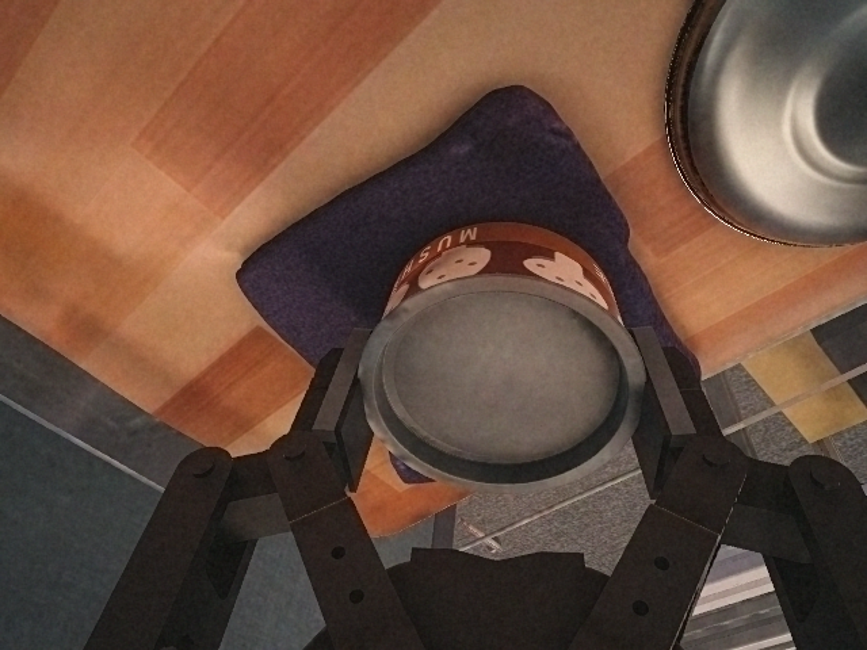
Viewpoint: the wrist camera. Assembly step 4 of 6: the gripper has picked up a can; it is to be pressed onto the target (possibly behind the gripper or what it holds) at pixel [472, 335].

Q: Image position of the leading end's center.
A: (500, 323)
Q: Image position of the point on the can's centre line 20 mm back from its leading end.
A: (498, 369)
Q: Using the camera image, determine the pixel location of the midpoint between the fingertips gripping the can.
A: (499, 351)
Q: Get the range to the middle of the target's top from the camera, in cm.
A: 19.2 cm
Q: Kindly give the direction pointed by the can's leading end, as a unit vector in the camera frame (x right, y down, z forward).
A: [0.10, -0.57, 0.81]
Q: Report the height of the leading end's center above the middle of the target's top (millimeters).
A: 5.4
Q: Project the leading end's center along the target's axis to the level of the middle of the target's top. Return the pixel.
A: (500, 310)
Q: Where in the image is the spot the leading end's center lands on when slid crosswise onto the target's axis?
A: (471, 348)
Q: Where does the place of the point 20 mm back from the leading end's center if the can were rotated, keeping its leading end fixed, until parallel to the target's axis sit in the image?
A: (499, 373)
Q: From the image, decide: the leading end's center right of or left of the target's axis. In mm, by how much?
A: 7.6 mm right
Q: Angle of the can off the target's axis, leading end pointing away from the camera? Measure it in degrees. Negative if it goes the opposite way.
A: 4
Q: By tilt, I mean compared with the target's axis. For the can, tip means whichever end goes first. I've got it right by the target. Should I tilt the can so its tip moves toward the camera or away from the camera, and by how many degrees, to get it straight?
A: Tip toward the camera, 4°
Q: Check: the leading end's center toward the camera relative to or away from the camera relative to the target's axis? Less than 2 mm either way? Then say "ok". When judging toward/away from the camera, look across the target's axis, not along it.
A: toward
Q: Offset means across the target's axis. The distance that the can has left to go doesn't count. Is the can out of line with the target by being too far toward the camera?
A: Yes
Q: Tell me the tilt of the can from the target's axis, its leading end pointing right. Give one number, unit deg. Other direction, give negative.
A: 1
